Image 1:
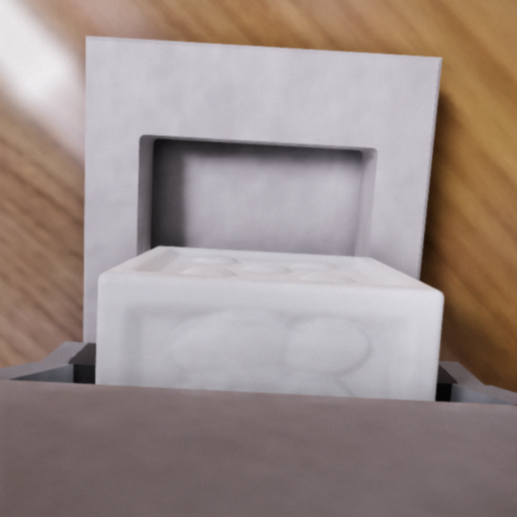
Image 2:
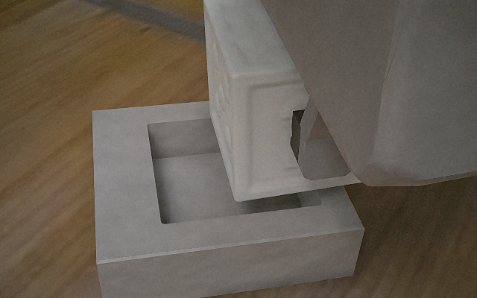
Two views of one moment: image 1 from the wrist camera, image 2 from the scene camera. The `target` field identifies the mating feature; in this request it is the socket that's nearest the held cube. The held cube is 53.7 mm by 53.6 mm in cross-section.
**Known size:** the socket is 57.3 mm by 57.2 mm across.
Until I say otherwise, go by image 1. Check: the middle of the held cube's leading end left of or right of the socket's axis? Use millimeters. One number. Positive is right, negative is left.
1.6
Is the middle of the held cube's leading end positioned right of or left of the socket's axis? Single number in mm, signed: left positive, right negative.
-1.6
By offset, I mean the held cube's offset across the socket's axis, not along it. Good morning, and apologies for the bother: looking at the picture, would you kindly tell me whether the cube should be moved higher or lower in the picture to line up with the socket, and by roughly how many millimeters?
Higher, by 24.6 mm
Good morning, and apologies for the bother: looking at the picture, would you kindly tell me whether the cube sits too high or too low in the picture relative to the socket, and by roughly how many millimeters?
Too low, by 24.6 mm
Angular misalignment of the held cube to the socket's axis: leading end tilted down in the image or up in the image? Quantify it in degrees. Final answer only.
Down, 3°
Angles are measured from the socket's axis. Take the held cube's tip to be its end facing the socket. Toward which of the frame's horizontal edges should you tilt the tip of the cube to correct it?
Toward the top edge
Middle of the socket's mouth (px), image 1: [252, 259]
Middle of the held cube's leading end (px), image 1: [259, 358]
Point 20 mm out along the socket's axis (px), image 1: [252, 274]
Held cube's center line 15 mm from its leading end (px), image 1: [259, 376]
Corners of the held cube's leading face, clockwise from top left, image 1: [155, 245], [374, 257], [358, 466], [147, 456]
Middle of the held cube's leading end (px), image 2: [288, 145]
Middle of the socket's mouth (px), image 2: [228, 161]
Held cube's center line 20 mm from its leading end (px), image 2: [290, 104]
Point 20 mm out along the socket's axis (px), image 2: [230, 119]
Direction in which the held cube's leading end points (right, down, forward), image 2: [0.02, 0.77, 0.64]
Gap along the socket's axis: 2.4 mm
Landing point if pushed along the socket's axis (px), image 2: [288, 150]
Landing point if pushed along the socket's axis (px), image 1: [258, 355]
